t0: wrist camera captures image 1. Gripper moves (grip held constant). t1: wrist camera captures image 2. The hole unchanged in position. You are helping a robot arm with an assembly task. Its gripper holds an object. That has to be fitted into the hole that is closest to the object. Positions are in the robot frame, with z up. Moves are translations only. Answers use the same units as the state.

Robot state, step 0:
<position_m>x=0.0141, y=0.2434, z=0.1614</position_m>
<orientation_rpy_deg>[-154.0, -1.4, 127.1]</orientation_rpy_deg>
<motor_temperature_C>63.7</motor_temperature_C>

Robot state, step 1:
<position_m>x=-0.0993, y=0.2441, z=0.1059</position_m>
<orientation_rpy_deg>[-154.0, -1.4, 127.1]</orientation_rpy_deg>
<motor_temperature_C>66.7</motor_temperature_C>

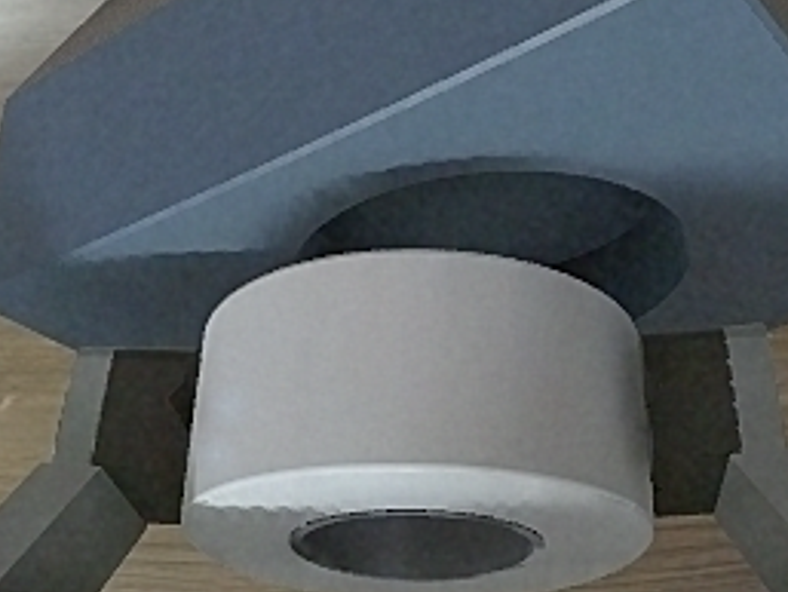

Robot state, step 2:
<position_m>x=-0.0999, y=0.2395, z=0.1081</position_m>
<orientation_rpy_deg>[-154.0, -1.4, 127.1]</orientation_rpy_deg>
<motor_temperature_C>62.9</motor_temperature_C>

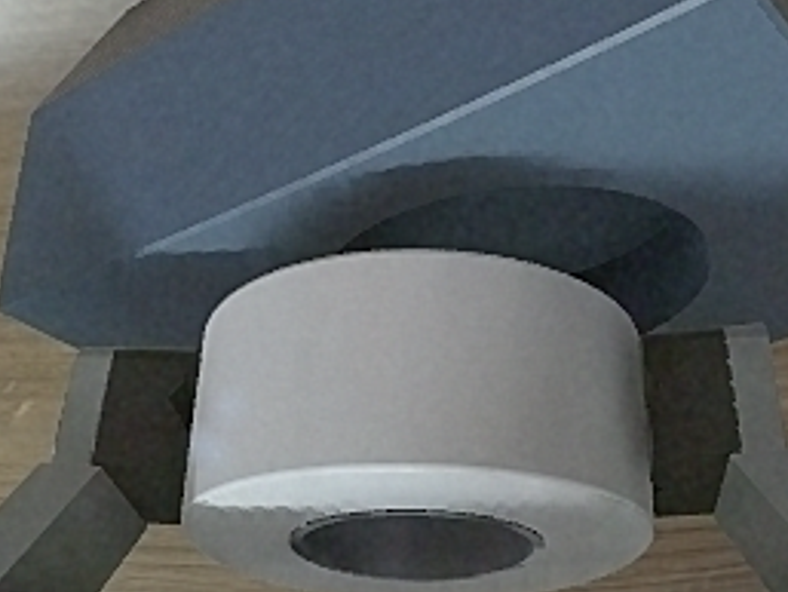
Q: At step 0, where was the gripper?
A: x=0.0141, y=0.2434, z=0.1614

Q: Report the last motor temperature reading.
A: 62.9 C

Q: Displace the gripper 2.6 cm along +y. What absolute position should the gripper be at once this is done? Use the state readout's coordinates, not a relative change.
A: x=-0.0999, y=0.2655, z=0.1081
